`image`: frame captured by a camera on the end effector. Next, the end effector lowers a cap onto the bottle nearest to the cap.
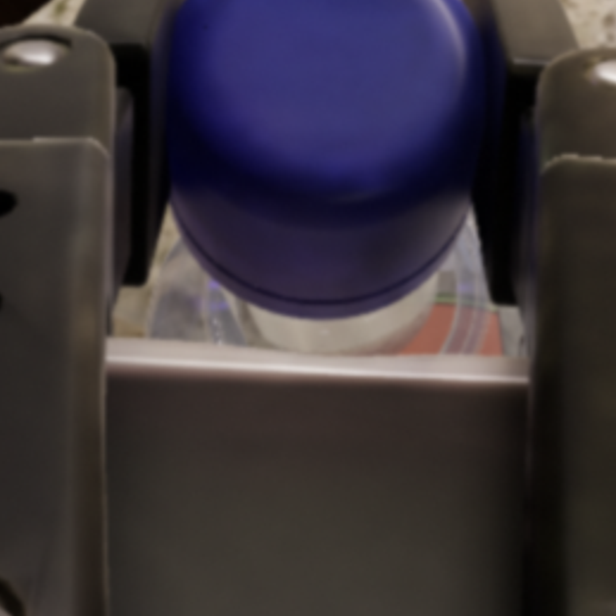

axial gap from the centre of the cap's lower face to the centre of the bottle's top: 5.0 mm
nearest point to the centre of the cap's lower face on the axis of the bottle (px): (314, 188)
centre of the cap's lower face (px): (319, 168)
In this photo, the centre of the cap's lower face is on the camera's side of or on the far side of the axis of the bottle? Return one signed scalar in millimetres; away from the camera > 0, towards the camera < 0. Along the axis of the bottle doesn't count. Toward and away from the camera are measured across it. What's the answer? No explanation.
+1.9
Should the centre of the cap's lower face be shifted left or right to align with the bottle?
left
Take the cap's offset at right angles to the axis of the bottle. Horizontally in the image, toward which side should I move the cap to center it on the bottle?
The left.
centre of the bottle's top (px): (321, 210)
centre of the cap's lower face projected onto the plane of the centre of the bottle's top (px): (326, 191)
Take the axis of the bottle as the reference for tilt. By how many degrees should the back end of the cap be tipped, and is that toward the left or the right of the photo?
9°, toward the left.
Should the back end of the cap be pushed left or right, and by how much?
Left, 9°
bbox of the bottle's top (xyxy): [203, 103, 442, 332]
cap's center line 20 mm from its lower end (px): (324, 64)
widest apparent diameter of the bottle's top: 246 px
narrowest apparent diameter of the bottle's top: 225 px
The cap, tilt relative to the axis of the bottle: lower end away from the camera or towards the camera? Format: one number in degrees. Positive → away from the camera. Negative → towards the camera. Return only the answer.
+3
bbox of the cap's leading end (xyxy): [166, 38, 472, 321]
